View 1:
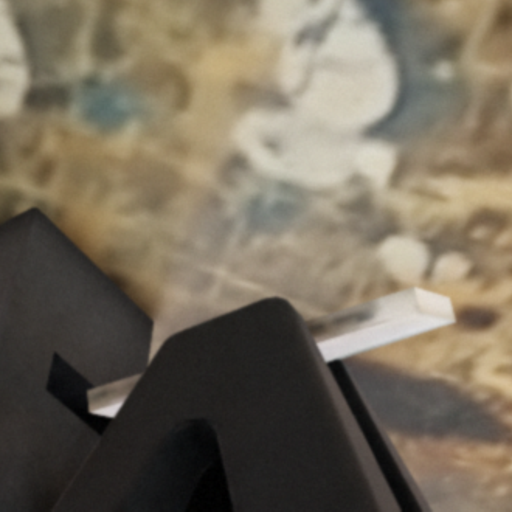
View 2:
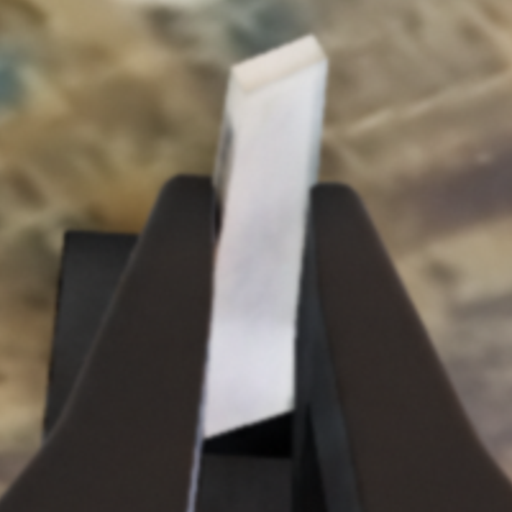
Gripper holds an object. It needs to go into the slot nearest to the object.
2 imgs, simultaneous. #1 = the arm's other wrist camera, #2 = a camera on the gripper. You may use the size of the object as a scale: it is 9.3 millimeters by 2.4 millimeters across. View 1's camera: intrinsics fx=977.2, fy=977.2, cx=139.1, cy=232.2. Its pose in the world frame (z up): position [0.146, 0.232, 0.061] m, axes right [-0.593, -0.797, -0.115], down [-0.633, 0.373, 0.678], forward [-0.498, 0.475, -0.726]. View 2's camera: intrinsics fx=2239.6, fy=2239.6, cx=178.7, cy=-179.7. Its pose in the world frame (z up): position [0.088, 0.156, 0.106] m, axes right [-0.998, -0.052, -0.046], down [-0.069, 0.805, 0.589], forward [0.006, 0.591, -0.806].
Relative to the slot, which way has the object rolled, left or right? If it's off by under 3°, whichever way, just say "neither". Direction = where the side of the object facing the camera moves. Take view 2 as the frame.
Right
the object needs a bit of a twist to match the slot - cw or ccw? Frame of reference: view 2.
cw
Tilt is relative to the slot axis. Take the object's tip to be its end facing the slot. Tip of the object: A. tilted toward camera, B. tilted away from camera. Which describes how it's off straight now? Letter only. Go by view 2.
B
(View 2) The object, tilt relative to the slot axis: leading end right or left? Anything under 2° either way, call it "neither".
neither
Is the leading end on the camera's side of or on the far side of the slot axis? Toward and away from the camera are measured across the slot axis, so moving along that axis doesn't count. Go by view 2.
Camera's side
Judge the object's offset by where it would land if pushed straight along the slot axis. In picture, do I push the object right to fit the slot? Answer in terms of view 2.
No
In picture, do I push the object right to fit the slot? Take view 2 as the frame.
No
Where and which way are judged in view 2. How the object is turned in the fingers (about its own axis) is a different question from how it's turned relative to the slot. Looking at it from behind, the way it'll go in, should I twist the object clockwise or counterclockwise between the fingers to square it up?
clockwise
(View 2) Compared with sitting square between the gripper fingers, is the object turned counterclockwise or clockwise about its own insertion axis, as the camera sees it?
Counterclockwise
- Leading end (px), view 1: [114, 408]
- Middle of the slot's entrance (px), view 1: [85, 400]
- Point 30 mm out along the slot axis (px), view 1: [317, 310]
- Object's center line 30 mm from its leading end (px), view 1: [364, 327]
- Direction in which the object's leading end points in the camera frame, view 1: [-0.80, 0.34, 0.50]
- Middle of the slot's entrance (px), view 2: [226, 426]
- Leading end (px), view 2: [235, 415]
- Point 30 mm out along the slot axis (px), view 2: [250, 148]
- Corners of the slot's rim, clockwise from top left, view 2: [149, 394], [305, 403], [305, 460], [145, 450]
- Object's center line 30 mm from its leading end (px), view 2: [268, 138]
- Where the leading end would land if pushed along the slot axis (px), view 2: [232, 451]
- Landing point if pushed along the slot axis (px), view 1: [84, 419]
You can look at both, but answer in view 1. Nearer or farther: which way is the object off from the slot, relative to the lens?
Nearer
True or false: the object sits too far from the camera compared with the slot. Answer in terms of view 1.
False
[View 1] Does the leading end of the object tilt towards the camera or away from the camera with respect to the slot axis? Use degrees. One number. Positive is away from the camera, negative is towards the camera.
+1
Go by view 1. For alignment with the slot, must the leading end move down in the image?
No
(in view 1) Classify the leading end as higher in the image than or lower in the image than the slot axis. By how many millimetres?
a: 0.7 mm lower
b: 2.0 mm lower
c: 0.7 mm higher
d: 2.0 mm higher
b
